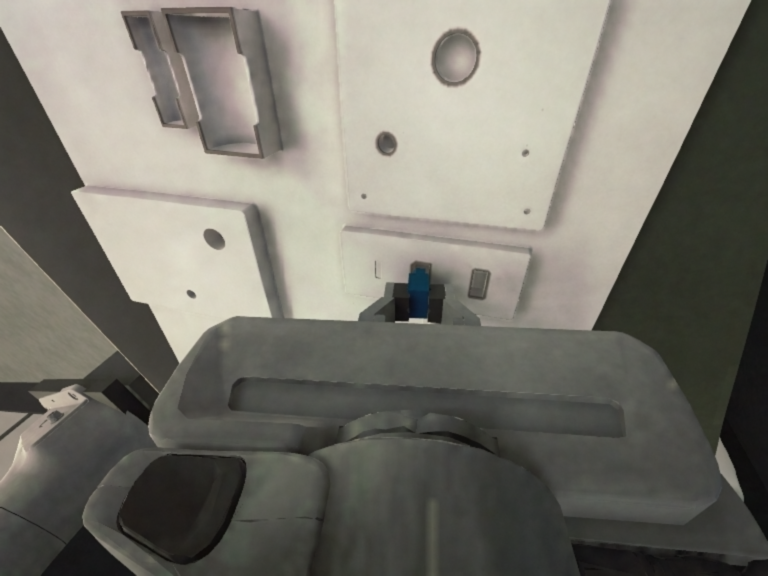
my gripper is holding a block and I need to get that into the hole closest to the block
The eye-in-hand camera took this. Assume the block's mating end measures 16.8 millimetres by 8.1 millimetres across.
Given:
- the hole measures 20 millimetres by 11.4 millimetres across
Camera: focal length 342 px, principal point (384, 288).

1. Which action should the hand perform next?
Tilt the block's tail end 10 degrees left and 2 degrees away from the camera, pivoting on its leading end. Roll it 3 degrees clockwise, as seen from its tail end. Then guide it straight in.
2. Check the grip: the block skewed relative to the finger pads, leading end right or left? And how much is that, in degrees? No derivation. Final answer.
0 degrees
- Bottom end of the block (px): (419, 279)
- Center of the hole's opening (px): (420, 276)
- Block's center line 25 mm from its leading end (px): (418, 303)
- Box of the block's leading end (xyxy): [412, 268, 425, 289]
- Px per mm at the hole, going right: 1.5
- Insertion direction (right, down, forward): [0.27, -0.57, 0.77]
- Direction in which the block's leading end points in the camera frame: [0.10, -0.59, 0.80]
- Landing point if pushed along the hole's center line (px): (420, 276)
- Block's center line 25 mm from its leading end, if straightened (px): (411, 302)
